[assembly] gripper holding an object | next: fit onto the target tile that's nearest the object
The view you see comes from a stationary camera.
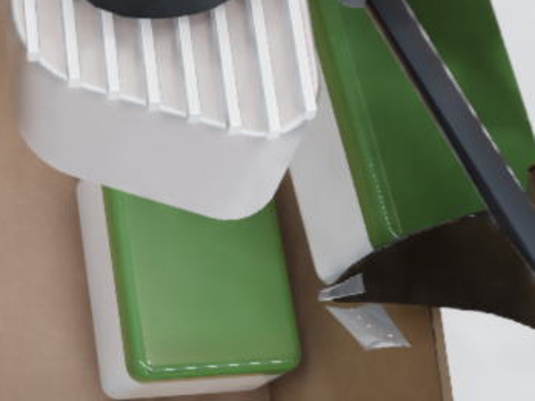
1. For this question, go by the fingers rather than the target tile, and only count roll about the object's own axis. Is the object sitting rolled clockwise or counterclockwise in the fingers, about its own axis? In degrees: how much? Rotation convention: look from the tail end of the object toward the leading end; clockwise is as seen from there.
counterclockwise, 7 deg
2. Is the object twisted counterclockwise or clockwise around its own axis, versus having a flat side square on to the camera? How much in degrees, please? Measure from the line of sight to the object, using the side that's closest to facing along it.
clockwise, 21 deg
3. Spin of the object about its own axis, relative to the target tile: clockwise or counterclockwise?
counterclockwise
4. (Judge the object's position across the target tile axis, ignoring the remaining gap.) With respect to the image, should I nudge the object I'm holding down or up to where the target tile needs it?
down
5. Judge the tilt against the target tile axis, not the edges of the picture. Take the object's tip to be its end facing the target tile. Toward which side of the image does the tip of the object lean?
Left
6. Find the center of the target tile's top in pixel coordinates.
(205, 253)
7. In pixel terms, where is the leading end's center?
(363, 149)
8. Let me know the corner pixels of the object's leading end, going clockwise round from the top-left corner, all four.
(246, 28), (406, 23), (480, 269), (314, 290)
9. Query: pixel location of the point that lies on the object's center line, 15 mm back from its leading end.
(417, 116)
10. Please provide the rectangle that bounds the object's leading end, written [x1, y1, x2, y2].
[246, 23, 480, 290]
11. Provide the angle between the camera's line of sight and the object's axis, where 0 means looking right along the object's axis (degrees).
40 deg
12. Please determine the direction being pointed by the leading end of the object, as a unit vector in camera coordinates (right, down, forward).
[-0.40, 0.40, 0.83]
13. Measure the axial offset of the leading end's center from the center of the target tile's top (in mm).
45.2 mm
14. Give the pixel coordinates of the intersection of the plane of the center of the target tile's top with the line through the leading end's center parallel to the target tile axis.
(253, 231)
